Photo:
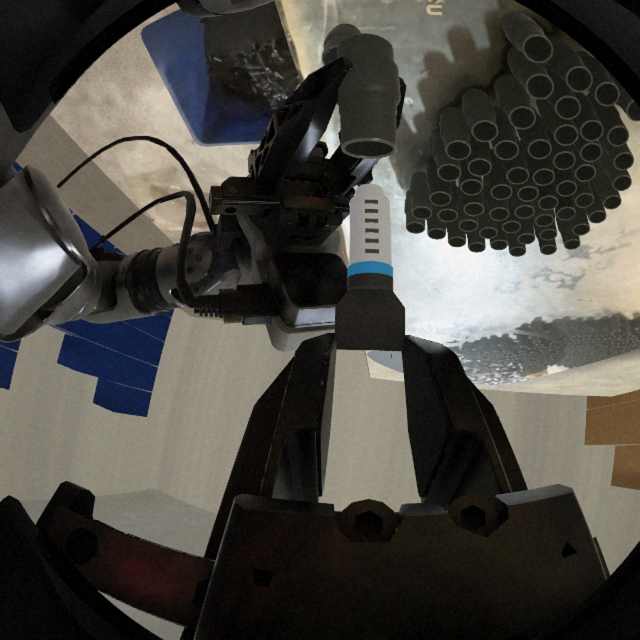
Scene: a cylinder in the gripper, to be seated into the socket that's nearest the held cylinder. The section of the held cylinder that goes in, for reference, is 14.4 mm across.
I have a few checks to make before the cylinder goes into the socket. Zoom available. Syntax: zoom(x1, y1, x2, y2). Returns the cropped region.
zoom(240, 50, 510, 320)
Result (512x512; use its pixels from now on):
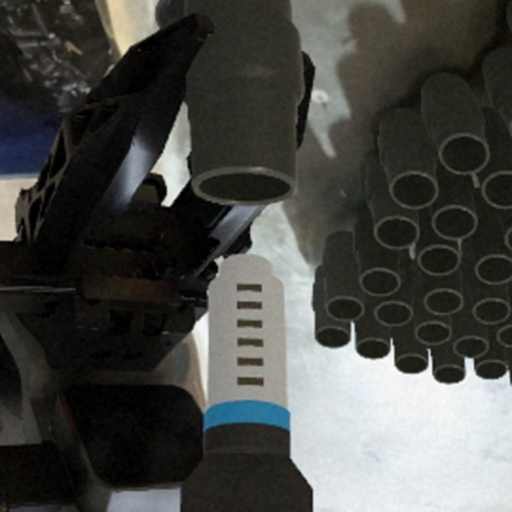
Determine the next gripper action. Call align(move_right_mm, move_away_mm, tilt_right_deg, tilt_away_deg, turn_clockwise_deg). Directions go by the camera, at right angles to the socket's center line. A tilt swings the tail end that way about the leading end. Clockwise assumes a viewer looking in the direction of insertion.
align(0.0, -0.6, -1, 17, 0)
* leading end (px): (245,266)
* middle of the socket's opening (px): (244,190)
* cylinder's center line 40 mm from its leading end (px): (247,466)
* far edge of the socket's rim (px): (244,204)
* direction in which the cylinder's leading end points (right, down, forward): [0.04, -0.99, 0.11]
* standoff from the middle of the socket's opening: 1.59 cm
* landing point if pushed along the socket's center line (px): (244,191)
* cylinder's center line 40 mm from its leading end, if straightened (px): (244,469)
